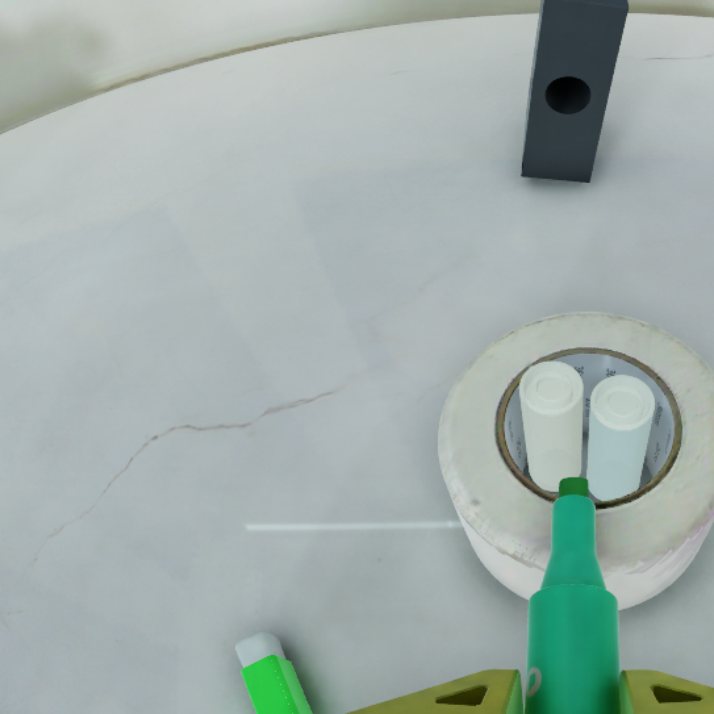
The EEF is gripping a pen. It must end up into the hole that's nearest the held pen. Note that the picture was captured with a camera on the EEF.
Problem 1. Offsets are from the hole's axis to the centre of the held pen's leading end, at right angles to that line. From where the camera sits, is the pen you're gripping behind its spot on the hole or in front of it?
In front
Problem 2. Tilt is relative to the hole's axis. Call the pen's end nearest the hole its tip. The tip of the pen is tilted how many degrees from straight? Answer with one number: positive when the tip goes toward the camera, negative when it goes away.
-10°
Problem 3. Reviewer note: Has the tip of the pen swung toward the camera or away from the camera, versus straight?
The tip has swung 10° away from the camera.
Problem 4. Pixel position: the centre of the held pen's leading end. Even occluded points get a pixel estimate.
(574, 477)
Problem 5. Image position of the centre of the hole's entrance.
(568, 95)
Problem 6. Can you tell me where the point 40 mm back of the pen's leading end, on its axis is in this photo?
(573, 680)
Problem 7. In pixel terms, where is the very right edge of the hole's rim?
(591, 95)
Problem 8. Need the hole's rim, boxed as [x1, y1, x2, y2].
[545, 76, 590, 114]
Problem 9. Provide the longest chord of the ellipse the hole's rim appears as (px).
46 px
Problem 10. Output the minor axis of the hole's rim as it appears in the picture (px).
37 px
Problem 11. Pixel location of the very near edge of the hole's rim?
(567, 76)
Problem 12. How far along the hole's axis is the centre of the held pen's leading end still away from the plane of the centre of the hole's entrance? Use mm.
157.1 mm
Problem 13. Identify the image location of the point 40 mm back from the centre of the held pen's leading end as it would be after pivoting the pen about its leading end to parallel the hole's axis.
(579, 689)
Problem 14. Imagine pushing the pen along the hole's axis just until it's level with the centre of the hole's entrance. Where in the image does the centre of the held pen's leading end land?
(567, 69)
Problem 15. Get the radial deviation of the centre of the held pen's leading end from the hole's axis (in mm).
11.1 mm
